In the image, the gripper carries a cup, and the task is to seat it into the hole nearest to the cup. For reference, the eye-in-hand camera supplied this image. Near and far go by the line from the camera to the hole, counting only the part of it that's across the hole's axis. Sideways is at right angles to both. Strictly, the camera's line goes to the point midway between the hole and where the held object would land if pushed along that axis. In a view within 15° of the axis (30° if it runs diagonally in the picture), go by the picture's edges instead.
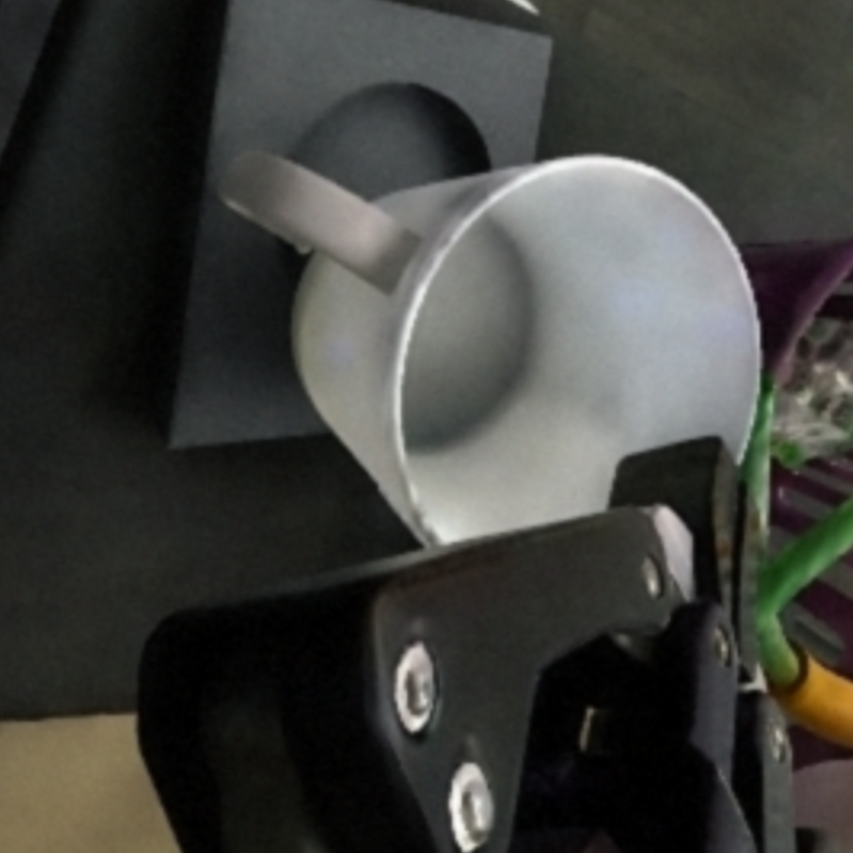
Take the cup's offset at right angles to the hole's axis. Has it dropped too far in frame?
Yes
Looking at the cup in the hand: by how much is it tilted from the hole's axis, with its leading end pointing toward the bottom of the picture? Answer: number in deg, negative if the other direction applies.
7
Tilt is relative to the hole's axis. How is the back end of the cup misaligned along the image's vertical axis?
Tilted up
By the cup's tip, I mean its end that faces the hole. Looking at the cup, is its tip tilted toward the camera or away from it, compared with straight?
away
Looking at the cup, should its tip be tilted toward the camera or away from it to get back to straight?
toward
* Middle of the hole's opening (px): [392, 203]
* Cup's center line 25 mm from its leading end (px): [456, 330]
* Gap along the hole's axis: 22.5 mm
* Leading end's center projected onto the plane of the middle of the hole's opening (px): [376, 293]
